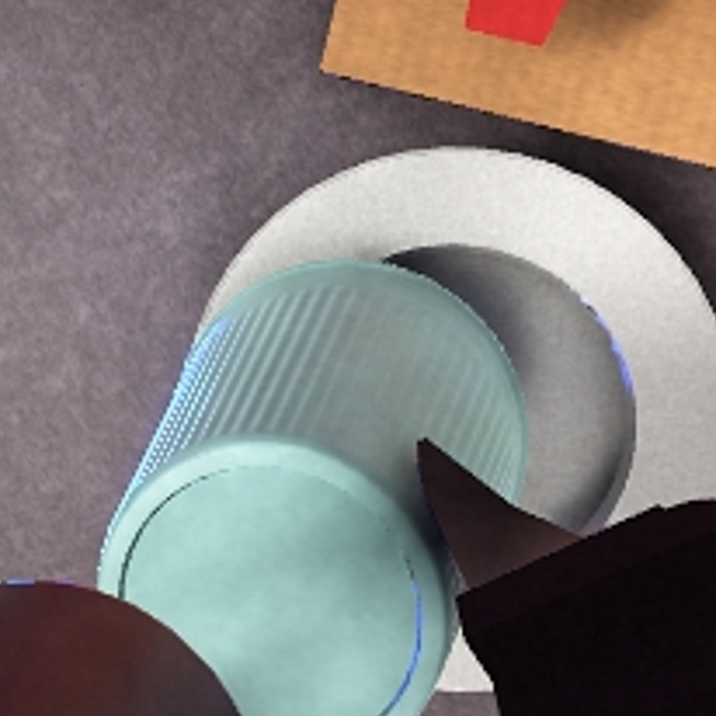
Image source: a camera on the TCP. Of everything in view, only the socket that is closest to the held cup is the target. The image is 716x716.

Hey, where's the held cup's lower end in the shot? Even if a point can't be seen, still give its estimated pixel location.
(347,433)
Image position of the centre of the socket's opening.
(452,423)
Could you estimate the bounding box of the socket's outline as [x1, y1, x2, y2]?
[274, 244, 636, 599]
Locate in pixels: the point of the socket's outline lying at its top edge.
(453,244)
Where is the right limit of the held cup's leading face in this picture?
(527,440)
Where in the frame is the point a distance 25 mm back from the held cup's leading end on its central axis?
(334,463)
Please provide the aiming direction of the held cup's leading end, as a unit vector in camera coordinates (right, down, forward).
[0.16, -0.13, 0.98]
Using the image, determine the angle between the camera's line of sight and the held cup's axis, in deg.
16
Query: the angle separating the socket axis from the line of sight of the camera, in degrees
10
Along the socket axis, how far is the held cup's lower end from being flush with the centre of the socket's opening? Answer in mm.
Hard to tell when looking along the axis: probably 0 to 19 mm. A look from the side would help.
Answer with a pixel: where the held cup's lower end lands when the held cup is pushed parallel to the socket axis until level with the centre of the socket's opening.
(349,429)
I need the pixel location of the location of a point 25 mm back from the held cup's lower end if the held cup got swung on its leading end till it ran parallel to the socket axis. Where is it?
(338,455)
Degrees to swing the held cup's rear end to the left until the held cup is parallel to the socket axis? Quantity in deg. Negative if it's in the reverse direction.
-2
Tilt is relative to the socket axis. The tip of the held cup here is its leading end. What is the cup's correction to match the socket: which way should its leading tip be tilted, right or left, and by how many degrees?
Left, 2 degrees
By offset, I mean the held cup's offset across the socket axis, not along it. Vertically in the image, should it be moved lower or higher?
Higher
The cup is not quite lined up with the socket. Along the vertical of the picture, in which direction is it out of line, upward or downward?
Downward
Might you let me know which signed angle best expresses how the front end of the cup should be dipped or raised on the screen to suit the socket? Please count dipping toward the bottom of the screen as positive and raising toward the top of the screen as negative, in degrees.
+4°
